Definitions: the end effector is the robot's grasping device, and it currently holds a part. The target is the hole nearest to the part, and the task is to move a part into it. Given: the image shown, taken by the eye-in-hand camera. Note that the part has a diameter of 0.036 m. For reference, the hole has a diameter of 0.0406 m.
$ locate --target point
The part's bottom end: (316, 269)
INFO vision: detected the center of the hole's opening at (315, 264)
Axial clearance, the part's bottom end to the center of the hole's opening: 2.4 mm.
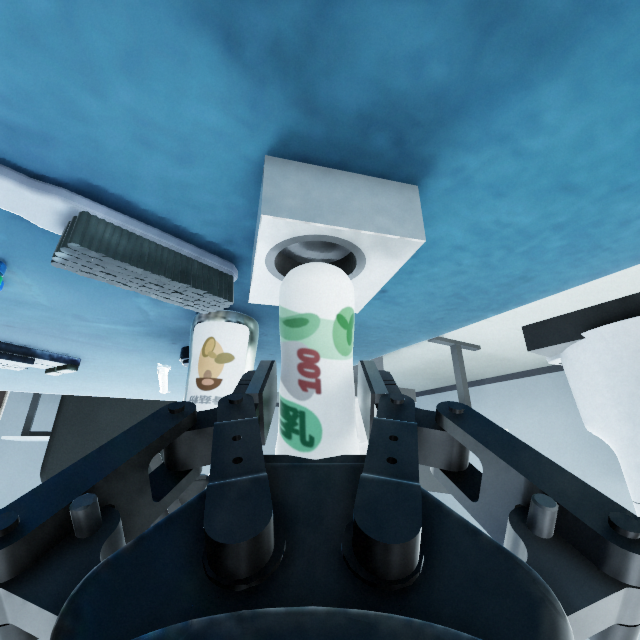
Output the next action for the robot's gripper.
Swing the part's rear end 7° toward the viewer, pivoting on its leading end. Then slide it straight in.

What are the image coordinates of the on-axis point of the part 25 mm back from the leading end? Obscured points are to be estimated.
(316, 318)

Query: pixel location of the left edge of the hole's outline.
(274, 265)

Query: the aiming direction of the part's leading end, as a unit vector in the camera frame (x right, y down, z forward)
[-0.01, -0.97, 0.25]

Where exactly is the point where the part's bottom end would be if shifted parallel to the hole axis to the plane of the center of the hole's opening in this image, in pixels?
(316, 265)

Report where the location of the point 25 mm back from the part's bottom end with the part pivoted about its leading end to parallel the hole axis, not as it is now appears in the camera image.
(316, 316)

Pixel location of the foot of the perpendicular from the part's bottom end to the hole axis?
(315, 269)

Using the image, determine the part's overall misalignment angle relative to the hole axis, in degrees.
7
